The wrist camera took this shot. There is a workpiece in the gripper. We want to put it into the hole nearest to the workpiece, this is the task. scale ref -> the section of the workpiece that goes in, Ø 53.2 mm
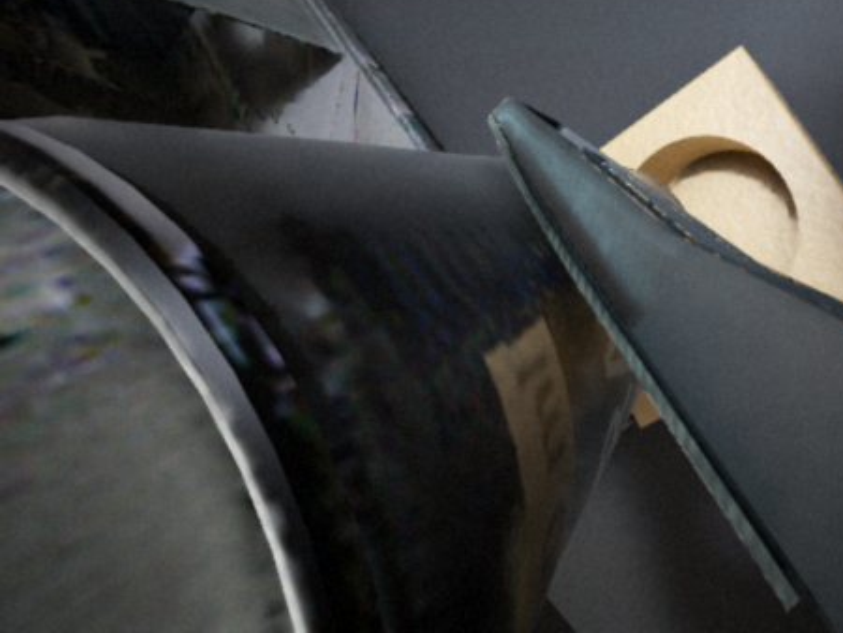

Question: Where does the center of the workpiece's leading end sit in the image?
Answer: (610, 254)
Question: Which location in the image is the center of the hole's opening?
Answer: (702, 227)
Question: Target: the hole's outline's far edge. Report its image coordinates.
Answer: (616, 230)
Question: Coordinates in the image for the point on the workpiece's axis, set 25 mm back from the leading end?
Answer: (590, 266)
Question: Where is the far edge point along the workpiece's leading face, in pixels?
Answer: (525, 257)
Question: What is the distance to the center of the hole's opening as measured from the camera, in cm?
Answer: 18.5 cm
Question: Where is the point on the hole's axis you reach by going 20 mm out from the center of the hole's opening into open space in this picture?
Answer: (681, 227)
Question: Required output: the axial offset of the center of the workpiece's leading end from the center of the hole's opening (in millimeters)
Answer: 7.1 mm
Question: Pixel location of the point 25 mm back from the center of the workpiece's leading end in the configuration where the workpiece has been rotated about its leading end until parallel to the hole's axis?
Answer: (571, 256)
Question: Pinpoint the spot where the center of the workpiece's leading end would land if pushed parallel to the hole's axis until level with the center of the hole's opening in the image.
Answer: (620, 253)
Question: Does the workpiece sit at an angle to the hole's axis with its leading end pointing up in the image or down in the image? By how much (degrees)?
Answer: Up, 5.7°
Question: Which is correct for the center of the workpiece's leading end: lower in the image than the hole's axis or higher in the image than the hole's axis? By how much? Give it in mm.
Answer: Lower, 7.0 mm
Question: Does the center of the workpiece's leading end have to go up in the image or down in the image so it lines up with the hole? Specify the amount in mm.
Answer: Up, 7.0 mm
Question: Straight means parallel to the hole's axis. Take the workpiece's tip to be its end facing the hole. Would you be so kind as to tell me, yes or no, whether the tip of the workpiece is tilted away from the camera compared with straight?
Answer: Yes
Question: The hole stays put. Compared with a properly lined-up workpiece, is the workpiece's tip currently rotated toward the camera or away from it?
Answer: The tip is rotated 12.3° away from the camera.
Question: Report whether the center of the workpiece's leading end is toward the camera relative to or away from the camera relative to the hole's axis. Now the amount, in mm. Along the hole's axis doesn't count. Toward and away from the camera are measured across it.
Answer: Away, 26.3 mm
